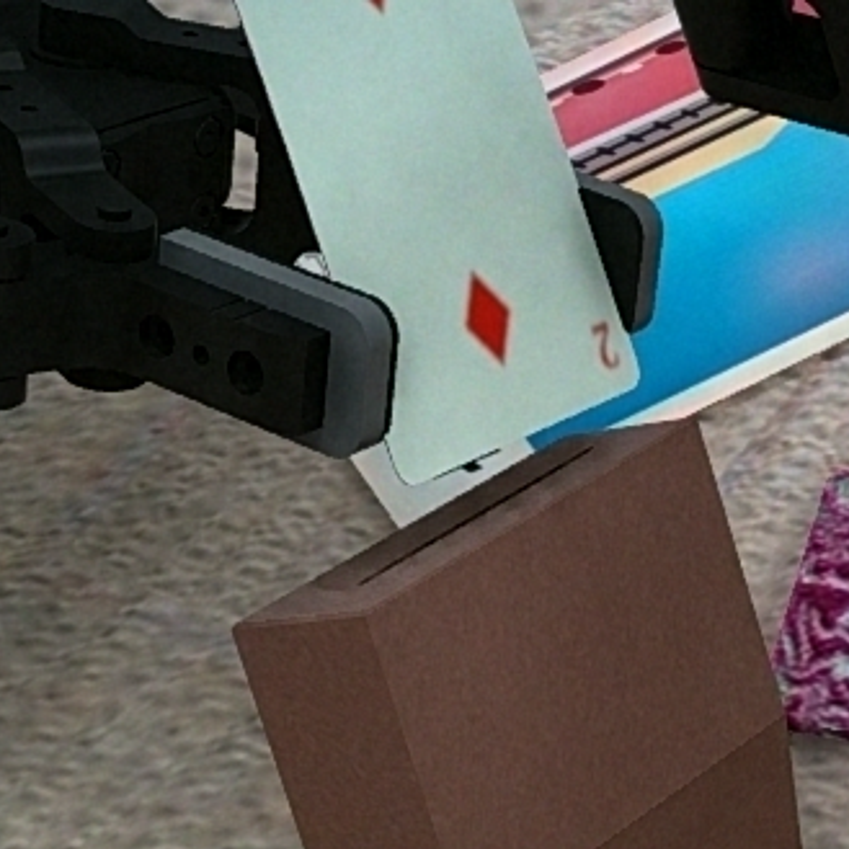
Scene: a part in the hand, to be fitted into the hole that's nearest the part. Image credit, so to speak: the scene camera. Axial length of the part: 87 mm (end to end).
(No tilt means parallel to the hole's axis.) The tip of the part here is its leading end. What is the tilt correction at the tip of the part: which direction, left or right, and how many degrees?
Left, 2°
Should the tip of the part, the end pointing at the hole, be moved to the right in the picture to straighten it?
No
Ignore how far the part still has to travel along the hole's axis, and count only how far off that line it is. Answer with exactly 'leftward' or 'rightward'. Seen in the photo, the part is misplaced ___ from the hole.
rightward
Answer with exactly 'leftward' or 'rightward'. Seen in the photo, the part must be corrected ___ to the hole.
leftward
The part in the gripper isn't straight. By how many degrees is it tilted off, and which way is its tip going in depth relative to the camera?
7°, tip toward the camera
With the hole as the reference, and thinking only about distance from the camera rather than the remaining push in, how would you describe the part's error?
Closer to the camera than the target
